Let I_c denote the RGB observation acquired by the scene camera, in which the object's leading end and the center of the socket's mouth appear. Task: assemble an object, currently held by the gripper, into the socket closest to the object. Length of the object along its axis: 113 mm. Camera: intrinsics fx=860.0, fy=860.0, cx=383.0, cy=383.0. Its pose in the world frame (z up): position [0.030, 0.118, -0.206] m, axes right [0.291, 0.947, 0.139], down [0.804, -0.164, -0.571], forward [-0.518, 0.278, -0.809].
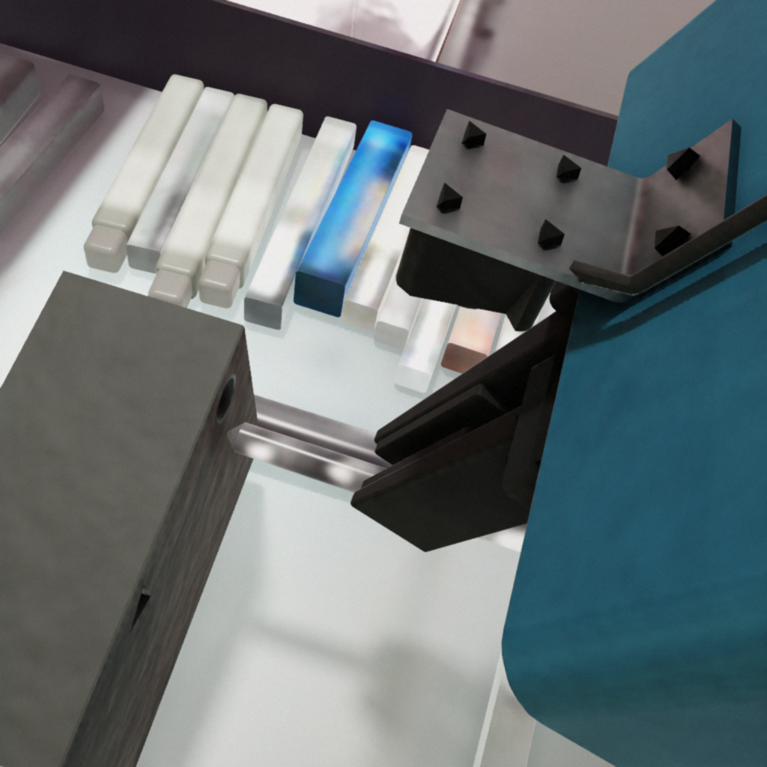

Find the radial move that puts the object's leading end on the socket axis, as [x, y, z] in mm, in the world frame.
[-3.1, 2.0, 9.0]
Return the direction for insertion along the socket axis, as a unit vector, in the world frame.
[-0.54, -0.84, 0.00]
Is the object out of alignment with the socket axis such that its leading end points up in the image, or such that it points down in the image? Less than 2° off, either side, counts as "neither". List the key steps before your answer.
Leading end at (227, 433)
50 mm back along its center line: (416, 496)
If it were straight, that would be at (417, 492)
The difference has a component of 4.2 px down in the image
At about 4.04 px/mm, that's 4.2 / 4.04 = 1.0 mm
Its rear end leans asin(1.0 / 50) = 1° that way, so its leading end points up in the image
Final answer: neither
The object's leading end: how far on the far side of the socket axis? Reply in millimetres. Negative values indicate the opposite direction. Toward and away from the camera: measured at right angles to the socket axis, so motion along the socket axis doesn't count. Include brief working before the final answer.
Leading end at (227, 433), socket at (225, 399)
Gap along the axis ≈ 1.9 mm
Pushed straight in, it lands at (220, 430)
Its miss has a component of 4.9 px away from the camera
Scale that way ≈ 0.84 px/mm
Offset = 4.9 / 0.84 = 5.8 mm
Final answer: +5.8
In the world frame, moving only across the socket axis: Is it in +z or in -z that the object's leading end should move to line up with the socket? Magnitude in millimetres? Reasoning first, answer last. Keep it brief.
Move down in the image ≈ -7.8 mm, along [0.73, -0.46, -0.51]
Move away from the camera ≈ -5.8 mm, along [-0.43, 0.27, -0.86]
z: -7.8 × -0.51 + -5.8 × -0.86 = 9.0 mm
Final answer: +z, 9.0 mm
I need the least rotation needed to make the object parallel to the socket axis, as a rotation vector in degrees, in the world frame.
[0, 0, 1]
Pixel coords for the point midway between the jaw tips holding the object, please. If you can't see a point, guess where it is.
(402, 489)
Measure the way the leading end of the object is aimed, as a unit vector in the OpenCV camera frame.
[-0.95, -0.31, 0.06]
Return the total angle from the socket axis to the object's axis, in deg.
1°
